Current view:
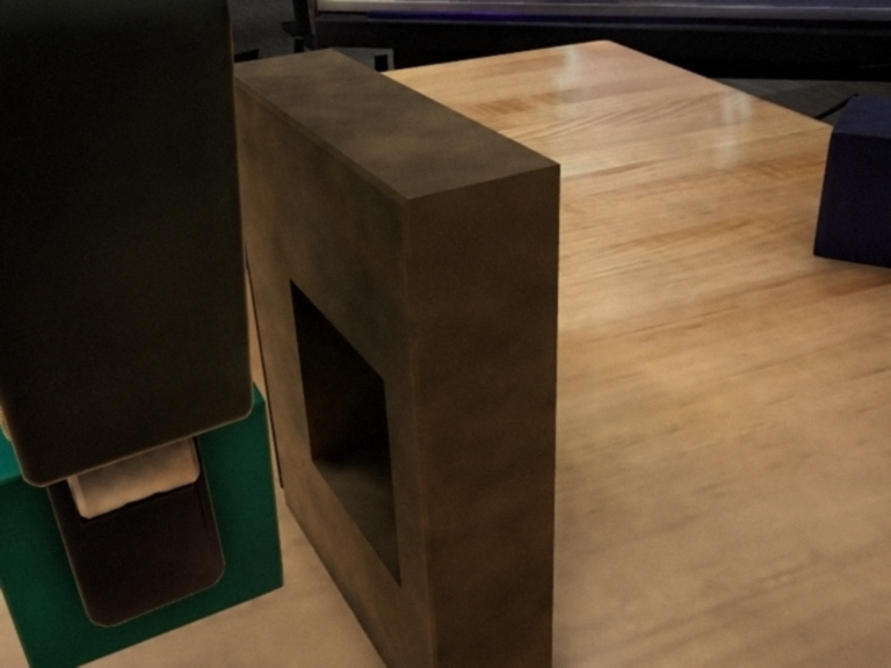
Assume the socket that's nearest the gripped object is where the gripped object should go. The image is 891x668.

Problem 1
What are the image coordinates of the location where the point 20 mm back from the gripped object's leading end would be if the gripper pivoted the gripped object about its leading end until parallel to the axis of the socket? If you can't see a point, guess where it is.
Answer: (125, 457)
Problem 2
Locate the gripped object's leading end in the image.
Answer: (234, 423)
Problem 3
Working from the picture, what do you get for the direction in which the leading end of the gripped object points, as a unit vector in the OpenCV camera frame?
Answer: [0.88, -0.26, 0.40]
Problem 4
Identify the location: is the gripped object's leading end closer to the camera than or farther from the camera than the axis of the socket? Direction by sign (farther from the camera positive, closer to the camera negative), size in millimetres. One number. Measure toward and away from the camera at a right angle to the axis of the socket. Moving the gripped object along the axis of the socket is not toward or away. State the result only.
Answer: -4.5
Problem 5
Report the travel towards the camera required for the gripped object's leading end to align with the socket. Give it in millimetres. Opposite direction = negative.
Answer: -4.5
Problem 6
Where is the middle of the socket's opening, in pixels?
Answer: (342, 427)
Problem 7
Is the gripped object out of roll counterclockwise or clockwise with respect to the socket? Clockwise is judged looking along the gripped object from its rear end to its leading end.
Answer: Clockwise
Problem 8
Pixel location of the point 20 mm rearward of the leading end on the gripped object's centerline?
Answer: (125, 457)
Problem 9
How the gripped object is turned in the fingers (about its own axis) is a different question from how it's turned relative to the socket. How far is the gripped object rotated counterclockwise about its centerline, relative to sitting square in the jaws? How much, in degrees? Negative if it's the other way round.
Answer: -9.6
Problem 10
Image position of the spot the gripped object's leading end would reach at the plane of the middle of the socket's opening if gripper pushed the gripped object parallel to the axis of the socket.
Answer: (338, 391)
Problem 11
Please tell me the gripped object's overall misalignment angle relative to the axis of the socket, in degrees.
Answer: 0.8
